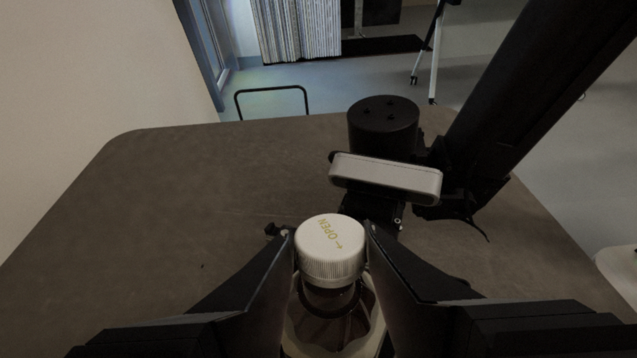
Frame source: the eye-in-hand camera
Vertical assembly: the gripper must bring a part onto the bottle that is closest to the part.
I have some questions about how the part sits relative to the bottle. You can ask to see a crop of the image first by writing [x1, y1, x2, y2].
[290, 180, 420, 310]
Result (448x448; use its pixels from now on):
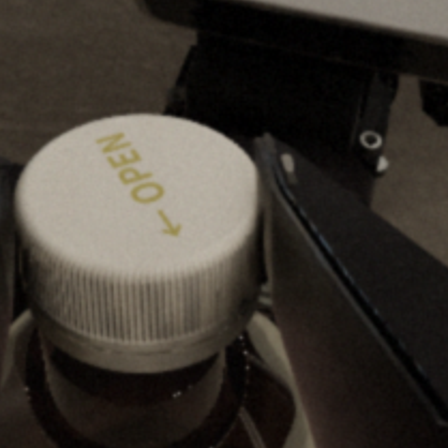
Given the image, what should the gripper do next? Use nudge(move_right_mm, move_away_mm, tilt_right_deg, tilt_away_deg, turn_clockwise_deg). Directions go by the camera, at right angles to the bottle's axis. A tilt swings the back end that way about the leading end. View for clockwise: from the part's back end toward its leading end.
nudge(-1.6, -1.8, 0, -14, 0)
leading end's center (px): [142, 276]
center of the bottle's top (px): [131, 311]
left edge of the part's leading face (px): [25, 282]
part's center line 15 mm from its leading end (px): [137, 184]
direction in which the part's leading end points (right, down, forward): [0.06, 0.87, 0.48]
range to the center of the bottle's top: 13.0 cm
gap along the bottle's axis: 5 mm
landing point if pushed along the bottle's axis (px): [143, 298]
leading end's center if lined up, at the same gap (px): [130, 289]
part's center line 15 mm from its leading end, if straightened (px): [139, 208]
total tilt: 14 deg
